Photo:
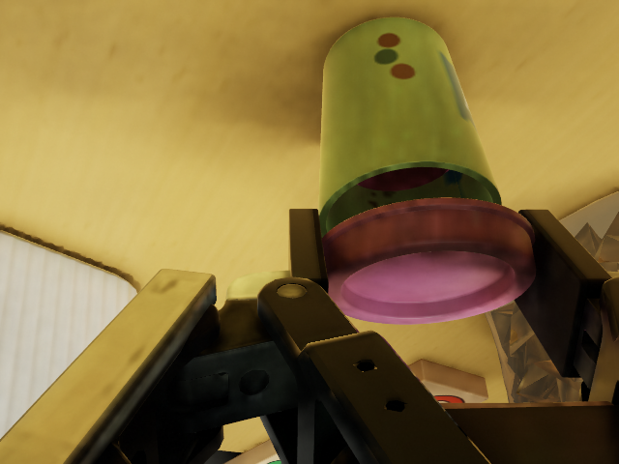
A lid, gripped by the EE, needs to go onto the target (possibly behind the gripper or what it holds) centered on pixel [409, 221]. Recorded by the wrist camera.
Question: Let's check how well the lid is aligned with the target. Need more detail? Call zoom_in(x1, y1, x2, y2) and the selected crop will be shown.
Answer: zoom_in(269, 80, 619, 430)
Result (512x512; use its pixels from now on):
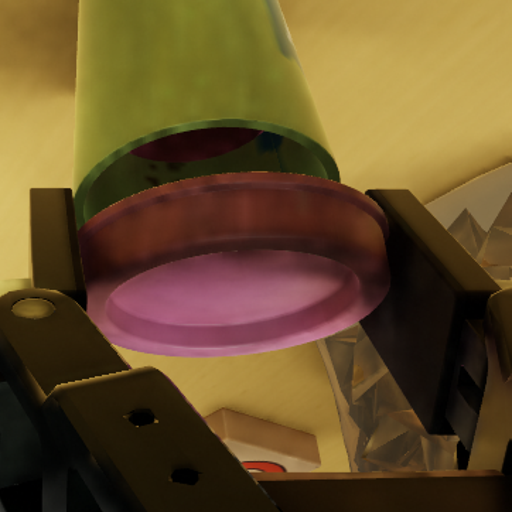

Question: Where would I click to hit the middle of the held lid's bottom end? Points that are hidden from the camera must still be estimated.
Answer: [224, 249]

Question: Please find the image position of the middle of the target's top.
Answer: [205, 206]

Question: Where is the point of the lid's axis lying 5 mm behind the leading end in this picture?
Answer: [228, 279]

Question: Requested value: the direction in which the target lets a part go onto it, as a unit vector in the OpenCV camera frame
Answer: [-0.04, -0.82, 0.57]

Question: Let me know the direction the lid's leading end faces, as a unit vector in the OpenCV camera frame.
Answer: [-0.03, -0.89, 0.46]

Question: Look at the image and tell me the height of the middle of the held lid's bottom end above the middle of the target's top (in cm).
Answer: 1.31 cm

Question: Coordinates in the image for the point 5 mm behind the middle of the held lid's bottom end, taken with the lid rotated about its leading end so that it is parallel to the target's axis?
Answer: [229, 277]

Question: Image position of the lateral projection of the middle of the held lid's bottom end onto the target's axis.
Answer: [215, 273]

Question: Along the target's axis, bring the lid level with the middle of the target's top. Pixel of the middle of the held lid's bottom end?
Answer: [213, 182]

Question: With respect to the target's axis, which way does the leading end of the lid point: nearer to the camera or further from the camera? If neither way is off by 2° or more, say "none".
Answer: nearer

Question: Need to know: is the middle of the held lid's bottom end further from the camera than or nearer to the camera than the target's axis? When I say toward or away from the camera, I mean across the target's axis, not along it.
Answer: nearer

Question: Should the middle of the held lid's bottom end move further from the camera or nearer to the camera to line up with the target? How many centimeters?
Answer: further, 0.65 cm

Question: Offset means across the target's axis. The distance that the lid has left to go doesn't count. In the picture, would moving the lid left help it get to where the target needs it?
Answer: Yes

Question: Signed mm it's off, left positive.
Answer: -2.0 mm

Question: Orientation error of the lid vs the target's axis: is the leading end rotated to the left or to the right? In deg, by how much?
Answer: right, 2°

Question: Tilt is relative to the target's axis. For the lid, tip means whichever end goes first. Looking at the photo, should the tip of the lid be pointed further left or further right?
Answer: It should be pointed further left.

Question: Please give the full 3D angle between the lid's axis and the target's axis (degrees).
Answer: 8°
